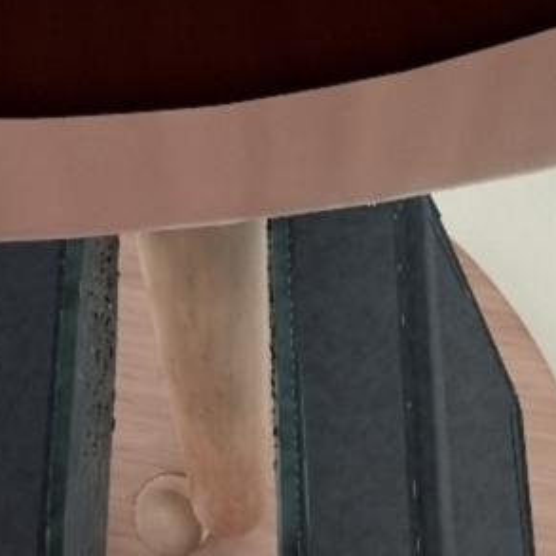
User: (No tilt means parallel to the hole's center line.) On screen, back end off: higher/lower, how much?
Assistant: Lower, 3°
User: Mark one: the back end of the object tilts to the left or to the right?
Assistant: left
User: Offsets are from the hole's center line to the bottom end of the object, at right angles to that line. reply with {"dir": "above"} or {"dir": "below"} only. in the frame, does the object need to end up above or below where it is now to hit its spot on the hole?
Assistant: {"dir": "below"}
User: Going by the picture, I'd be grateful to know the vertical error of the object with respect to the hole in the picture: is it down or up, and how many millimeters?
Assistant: Up, 1.1 mm
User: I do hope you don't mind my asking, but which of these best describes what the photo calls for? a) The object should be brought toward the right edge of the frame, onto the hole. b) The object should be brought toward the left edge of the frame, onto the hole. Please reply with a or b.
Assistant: b
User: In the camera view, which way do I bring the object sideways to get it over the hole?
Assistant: To the left
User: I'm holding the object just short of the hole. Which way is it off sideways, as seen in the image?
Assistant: Right.
